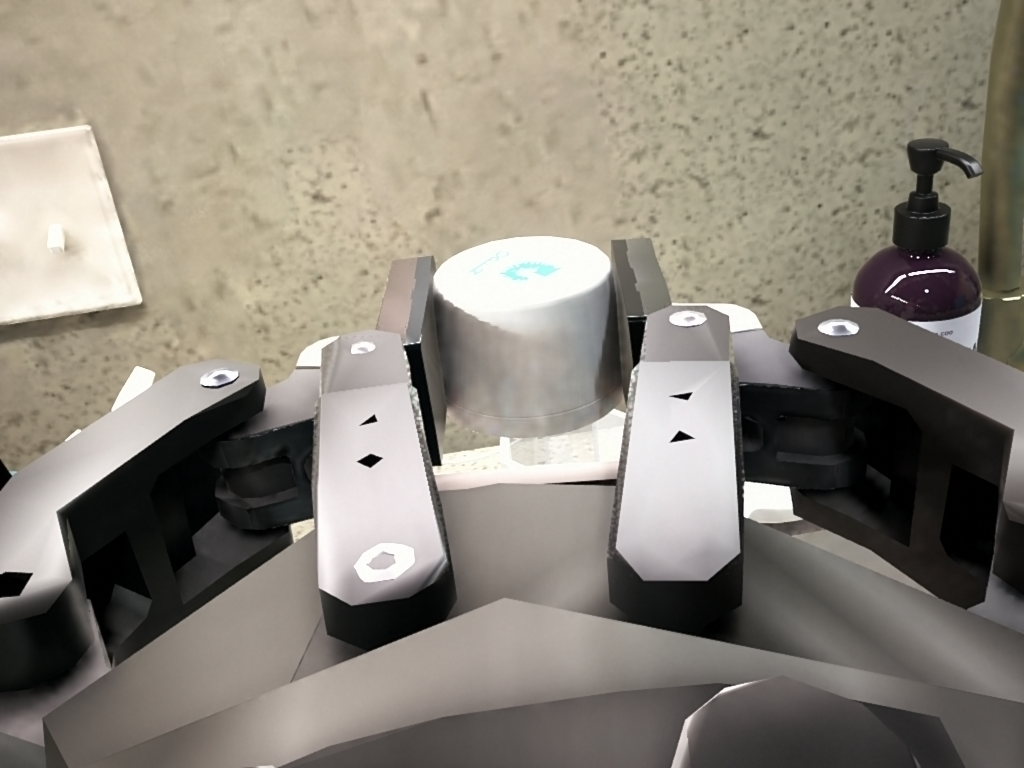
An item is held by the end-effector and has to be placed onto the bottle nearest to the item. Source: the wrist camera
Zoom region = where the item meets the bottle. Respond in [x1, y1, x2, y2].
[480, 150, 880, 550]
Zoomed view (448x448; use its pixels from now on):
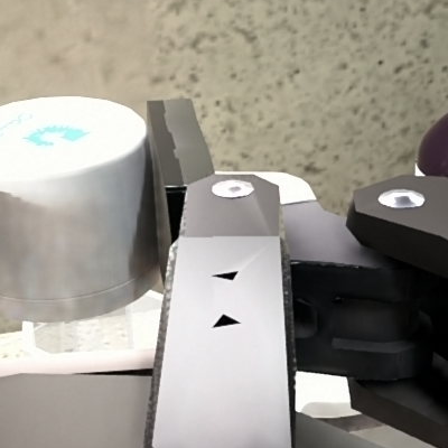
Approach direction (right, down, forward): [0.10, 0.88, 0.47]
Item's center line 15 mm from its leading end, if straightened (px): (50, 182)
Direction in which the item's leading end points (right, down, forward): [0.10, 0.87, 0.48]
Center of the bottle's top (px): (102, 324)
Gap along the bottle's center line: 10 mm
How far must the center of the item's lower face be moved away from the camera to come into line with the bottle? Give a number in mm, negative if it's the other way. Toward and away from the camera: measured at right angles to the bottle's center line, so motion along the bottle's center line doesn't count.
-2
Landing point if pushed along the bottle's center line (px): (65, 322)
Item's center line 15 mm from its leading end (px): (51, 182)
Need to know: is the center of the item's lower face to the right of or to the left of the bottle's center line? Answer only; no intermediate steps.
Left
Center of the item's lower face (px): (60, 269)
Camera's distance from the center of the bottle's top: 18.9 cm
